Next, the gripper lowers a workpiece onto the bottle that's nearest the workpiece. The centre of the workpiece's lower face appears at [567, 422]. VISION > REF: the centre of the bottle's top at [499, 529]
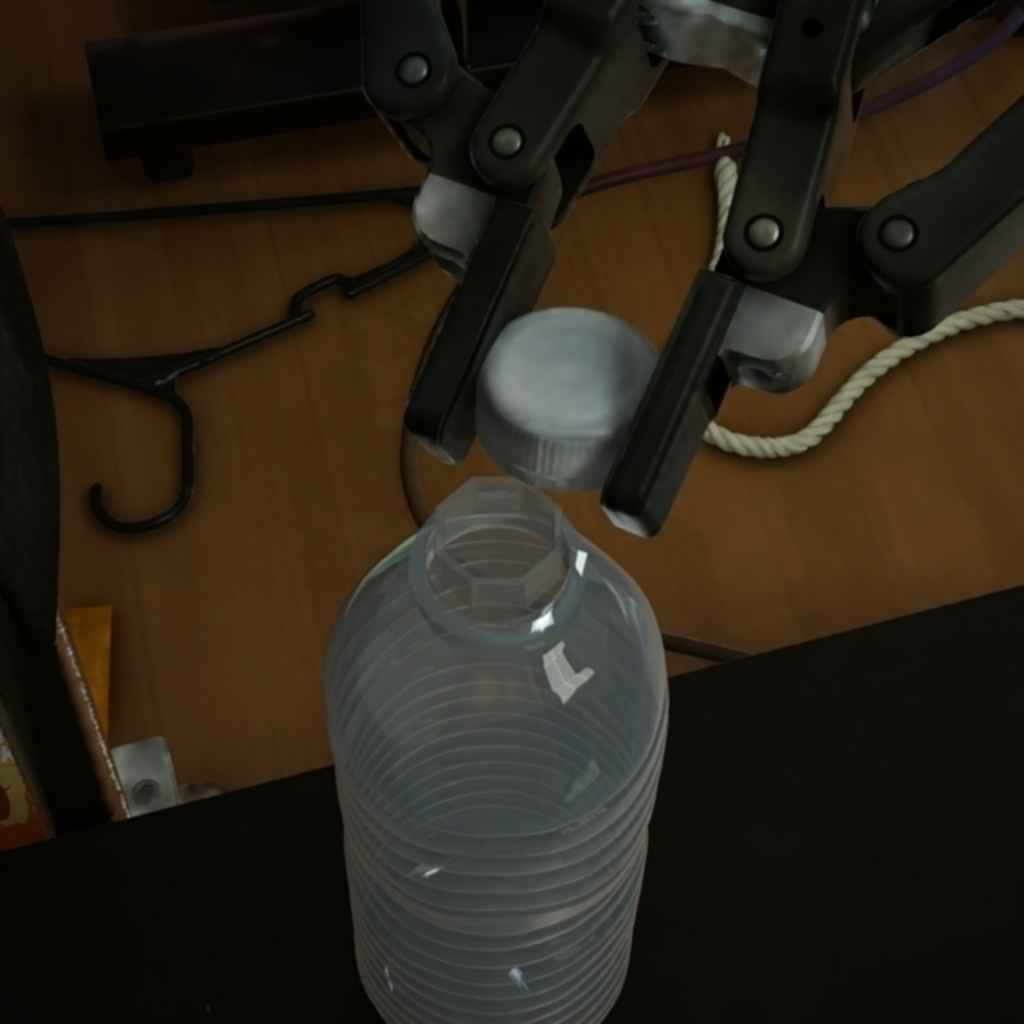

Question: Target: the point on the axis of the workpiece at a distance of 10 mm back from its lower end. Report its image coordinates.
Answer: [571, 378]
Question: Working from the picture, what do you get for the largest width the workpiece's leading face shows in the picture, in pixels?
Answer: 185 px
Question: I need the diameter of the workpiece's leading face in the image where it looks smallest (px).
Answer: 135 px
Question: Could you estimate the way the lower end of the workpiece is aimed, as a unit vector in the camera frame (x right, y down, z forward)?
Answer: [-0.04, 0.64, 0.77]
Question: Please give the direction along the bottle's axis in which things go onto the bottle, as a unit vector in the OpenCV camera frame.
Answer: [-0.01, 0.54, 0.84]
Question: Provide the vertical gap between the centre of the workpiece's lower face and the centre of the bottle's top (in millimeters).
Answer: 35.5 mm
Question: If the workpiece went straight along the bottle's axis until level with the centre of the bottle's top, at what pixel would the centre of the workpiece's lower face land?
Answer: [560, 544]
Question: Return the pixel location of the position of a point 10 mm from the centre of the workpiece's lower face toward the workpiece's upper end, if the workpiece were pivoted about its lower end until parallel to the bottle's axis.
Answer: [569, 384]
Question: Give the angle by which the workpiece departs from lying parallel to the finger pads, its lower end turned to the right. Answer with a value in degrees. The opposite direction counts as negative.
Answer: 1
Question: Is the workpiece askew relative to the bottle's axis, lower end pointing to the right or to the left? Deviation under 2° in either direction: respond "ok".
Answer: ok
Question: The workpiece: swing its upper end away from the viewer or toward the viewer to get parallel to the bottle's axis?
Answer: toward
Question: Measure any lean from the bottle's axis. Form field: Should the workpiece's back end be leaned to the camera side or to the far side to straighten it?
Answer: The back end should be leaned 7° to the camera side.
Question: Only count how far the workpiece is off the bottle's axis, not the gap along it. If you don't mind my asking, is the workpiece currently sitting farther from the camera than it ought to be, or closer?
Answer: closer
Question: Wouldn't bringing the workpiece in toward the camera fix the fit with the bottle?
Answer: No
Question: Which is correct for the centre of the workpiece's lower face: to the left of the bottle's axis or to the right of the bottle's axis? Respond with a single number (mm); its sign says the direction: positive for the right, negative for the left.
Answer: 10.5
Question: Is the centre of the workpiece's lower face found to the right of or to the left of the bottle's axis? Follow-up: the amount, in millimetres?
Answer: right, 10.5 mm
